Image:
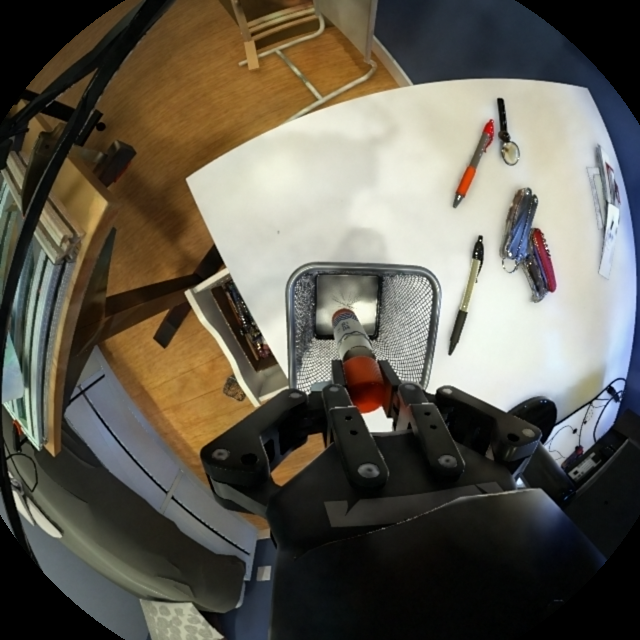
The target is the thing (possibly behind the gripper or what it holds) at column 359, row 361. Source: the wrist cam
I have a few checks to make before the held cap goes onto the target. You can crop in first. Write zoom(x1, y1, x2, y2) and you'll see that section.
zoom(310, 330, 410, 430)
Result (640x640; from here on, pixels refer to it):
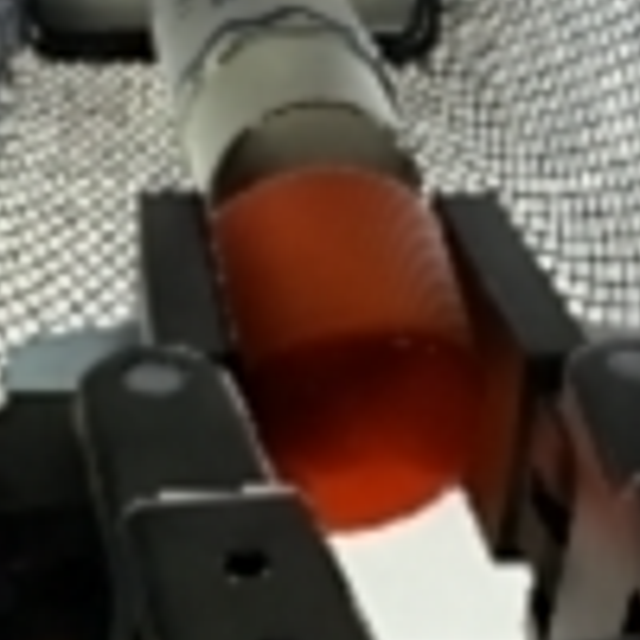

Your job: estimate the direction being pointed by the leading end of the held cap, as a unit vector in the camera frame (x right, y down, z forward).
[-0.01, -0.44, 0.90]

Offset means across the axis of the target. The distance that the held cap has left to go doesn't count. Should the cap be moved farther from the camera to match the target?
No

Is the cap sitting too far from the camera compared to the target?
Yes

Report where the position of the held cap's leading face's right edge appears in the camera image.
(445,237)

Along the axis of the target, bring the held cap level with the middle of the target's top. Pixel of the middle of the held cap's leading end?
(302,233)

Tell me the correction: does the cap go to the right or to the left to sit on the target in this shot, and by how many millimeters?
To the right, 2.2 millimeters

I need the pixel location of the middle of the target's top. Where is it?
(314,202)

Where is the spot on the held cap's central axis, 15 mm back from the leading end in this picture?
(337,373)

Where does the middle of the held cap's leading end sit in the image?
(316,277)

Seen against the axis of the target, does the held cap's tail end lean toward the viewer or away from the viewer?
away

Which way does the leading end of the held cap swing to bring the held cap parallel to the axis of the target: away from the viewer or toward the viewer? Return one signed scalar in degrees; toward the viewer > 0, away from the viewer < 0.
-9

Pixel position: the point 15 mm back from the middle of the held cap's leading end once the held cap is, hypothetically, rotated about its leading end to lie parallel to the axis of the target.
(340,351)
